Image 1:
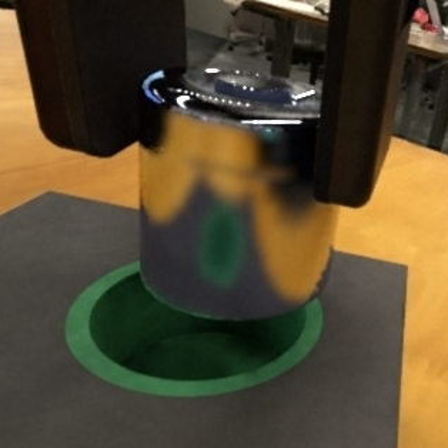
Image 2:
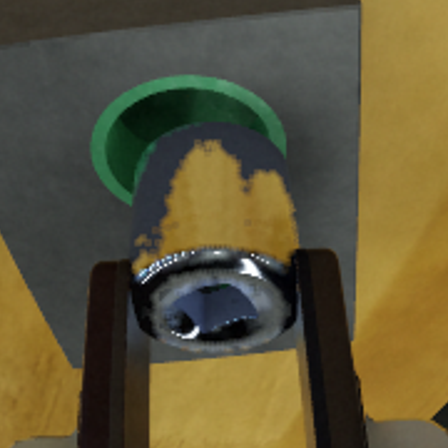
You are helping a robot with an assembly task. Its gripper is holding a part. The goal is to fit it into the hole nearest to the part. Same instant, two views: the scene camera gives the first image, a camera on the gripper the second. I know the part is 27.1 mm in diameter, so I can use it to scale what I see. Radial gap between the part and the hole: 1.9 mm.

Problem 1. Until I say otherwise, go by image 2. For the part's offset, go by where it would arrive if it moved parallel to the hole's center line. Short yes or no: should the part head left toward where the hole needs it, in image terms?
Yes
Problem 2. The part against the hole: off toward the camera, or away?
toward the camera
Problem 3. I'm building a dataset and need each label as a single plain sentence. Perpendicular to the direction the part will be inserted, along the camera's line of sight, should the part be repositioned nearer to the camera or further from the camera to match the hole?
It should be repositioned further from the camera.
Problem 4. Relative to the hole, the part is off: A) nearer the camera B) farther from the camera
A
